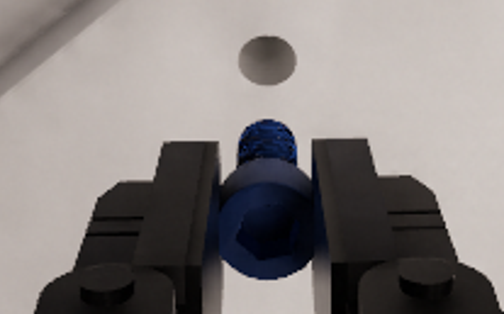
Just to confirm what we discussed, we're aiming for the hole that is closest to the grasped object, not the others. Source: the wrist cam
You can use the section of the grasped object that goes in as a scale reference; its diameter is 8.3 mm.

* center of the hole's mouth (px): (267, 61)
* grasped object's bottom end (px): (267, 145)
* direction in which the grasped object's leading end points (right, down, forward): [-0.02, -0.25, 0.97]
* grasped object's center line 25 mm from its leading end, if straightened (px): (267, 259)
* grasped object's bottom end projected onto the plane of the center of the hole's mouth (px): (267, 62)
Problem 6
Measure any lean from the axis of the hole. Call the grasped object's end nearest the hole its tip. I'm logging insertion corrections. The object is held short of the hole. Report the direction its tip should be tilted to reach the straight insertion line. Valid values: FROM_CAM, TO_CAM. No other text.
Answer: TO_CAM
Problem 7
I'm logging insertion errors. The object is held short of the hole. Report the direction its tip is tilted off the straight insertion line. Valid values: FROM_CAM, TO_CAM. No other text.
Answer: FROM_CAM
